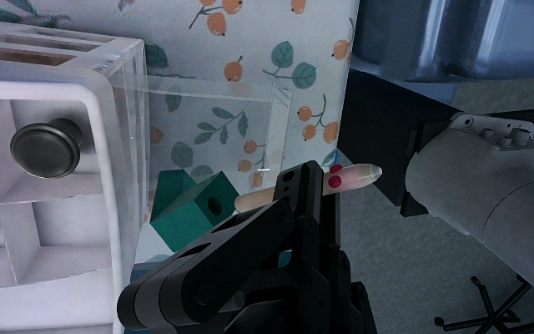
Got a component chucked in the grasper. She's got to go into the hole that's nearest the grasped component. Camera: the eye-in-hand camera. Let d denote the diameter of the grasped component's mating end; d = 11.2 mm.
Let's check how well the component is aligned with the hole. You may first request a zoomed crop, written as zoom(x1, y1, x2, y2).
zoom(200, 150, 300, 250)
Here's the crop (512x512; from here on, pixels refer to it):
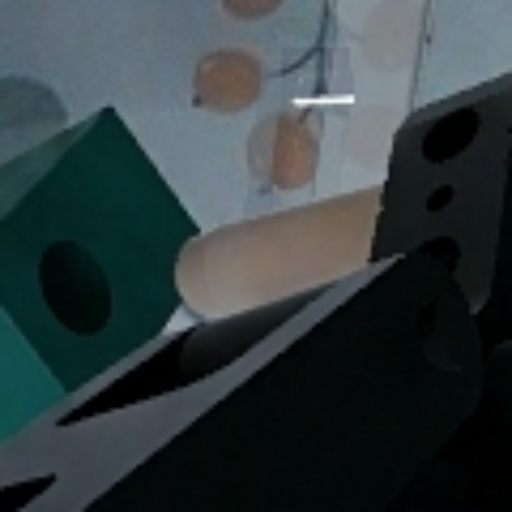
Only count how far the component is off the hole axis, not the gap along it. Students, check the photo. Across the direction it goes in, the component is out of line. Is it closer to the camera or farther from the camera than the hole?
Farther
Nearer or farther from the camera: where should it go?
nearer
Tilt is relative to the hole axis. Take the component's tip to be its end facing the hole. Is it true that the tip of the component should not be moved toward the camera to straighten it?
No
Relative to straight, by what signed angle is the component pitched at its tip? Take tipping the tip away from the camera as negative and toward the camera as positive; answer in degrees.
-7.3°
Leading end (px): x=188, y=280
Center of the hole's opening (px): x=76, y=287
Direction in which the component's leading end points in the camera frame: [-0.77, 0.24, 0.59]
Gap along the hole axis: 15 mm
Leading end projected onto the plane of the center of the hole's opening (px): x=102, y=320
